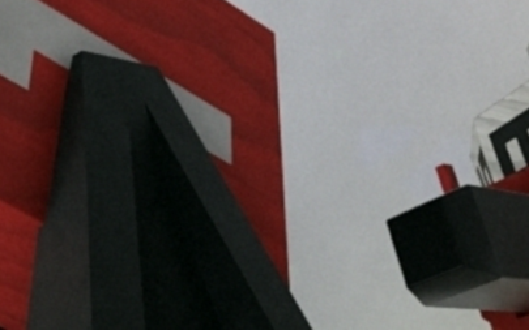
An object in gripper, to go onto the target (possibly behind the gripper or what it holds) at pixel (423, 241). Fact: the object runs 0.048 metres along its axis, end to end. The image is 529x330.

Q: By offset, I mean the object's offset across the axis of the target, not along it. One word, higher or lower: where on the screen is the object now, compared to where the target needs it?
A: higher
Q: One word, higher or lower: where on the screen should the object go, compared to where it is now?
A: lower
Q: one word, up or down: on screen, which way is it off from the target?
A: up
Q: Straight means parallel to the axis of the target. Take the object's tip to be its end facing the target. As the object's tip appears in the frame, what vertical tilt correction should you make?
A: Tip tilted up
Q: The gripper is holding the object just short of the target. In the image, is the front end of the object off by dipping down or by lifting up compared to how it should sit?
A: down
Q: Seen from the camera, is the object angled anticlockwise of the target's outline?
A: Yes
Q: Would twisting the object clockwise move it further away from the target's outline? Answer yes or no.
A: No
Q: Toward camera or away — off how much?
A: 7.9 mm away from the camera.
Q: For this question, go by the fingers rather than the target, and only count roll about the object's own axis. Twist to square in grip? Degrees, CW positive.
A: +5.4°
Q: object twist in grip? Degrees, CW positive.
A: -5.4°
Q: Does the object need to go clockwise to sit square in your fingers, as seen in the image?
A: Yes
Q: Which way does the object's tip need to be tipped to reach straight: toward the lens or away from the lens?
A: Away from the lens, by 5.8°.
